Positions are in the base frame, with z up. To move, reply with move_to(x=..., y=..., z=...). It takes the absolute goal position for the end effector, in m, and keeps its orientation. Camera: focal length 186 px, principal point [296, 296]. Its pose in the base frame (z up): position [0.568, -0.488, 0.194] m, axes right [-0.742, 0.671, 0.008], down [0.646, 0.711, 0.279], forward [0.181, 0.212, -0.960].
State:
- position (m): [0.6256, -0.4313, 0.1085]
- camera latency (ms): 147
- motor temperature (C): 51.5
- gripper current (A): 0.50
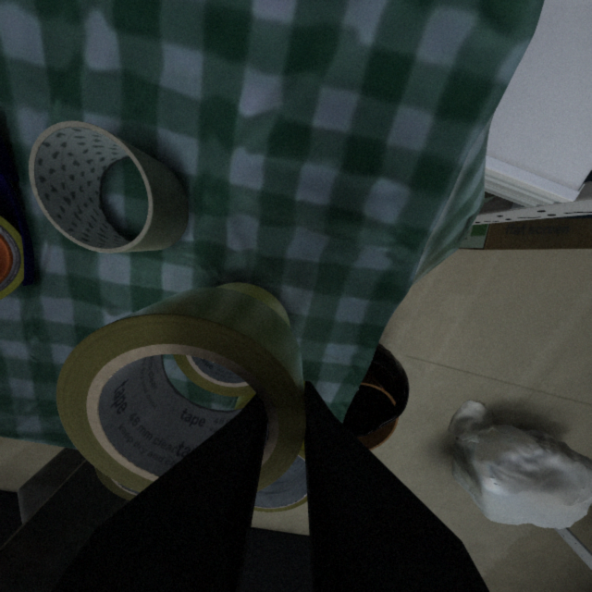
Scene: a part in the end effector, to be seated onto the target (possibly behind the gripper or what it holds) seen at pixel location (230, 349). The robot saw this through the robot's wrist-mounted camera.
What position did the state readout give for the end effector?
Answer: [0.6256, -0.4313, 0.1085]

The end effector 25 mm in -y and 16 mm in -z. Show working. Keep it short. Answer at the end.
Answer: Now at [0.6256, -0.4313, 0.1085]
Move by [0.0000, -0.0250, -0.0160]
x: 0.6256 + 0.0000 = 0.6256
y: -0.4313 - 0.0250 = -0.4563
z: 0.1085 - 0.0160 = 0.0925
Answer: move_to(x=0.6256, y=-0.4563, z=0.0925)

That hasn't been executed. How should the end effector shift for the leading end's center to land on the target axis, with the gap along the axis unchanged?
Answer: move_to(x=0.6436, y=-0.4263, z=0.1085)
